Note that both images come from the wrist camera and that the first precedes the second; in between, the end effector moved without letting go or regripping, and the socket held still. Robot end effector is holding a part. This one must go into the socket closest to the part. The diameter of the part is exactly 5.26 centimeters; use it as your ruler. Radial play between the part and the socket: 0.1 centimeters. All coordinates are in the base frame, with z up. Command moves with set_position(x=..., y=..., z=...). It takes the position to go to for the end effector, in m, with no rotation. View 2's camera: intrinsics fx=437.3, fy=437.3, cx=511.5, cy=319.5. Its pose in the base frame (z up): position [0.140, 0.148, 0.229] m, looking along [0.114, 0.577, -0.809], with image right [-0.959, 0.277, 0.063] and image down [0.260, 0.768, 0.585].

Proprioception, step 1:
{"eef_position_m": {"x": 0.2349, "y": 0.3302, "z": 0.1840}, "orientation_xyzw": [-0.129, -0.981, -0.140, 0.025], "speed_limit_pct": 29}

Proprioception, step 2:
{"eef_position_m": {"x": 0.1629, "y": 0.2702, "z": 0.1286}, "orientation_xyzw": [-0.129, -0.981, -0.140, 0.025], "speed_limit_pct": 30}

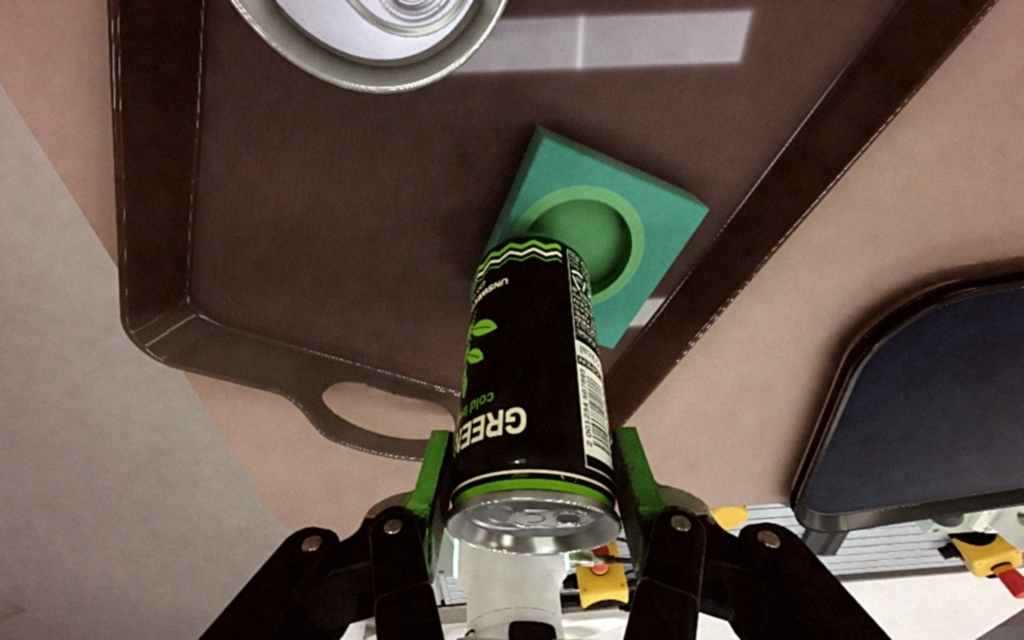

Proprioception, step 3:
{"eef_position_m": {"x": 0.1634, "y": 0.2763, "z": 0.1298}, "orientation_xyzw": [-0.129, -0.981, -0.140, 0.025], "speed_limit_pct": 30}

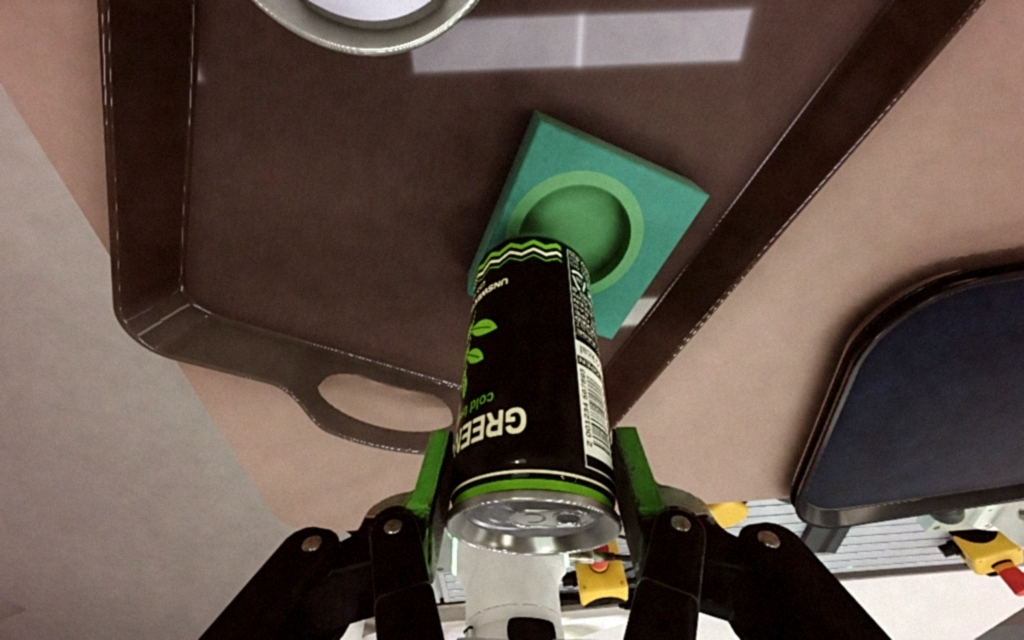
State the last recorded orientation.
[-0.129, -0.981, -0.140, 0.025]
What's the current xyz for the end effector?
{"x": 0.1634, "y": 0.2763, "z": 0.1298}
